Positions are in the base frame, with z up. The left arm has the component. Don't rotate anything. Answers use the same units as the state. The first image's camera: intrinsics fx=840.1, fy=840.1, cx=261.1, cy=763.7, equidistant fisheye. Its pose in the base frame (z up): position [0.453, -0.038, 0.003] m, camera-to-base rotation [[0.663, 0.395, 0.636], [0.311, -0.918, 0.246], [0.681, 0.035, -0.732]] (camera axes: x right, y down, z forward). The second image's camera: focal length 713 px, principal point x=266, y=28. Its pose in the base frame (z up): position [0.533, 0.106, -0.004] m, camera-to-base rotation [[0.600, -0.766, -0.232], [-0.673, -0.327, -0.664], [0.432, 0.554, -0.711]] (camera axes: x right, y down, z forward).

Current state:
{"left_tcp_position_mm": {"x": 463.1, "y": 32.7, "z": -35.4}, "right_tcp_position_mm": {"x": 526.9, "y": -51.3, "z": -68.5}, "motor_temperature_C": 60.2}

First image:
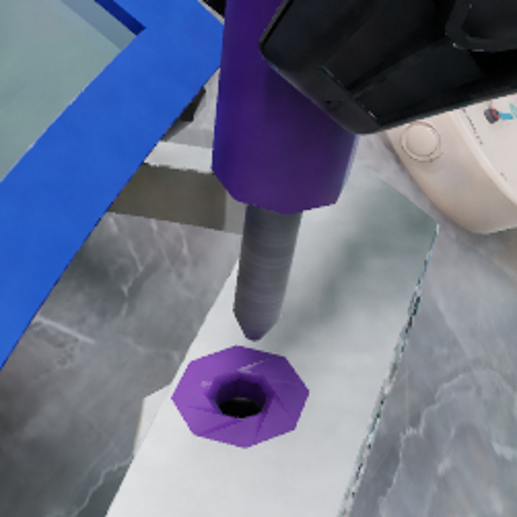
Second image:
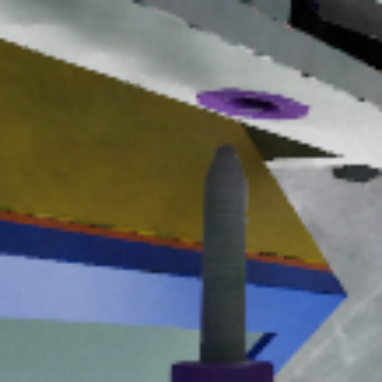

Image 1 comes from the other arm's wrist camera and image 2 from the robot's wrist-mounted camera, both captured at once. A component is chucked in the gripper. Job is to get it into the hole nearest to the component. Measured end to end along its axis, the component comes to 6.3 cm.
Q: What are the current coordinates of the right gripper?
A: {"x": 526.9, "y": -51.3, "z": -68.5}

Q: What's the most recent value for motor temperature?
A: 60.2 C

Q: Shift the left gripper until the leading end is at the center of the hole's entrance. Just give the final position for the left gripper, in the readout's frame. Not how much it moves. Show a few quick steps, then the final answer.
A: Now at {"x": 463.1, "y": 32.7, "z": -35.4}
Move by {"x": 4.9, "y": -4.5, "z": -5.3}
x: 463.1 + 4.9 = 468.0
y: 32.7 - 4.5 = 28.2
z: -35.4 - 5.3 = -40.7
Answer: {"x": 468.0, "y": 28.2, "z": -40.7}

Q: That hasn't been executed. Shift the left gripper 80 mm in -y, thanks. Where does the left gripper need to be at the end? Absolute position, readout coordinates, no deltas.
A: {"x": 463.1, "y": -47.3, "z": -35.4}
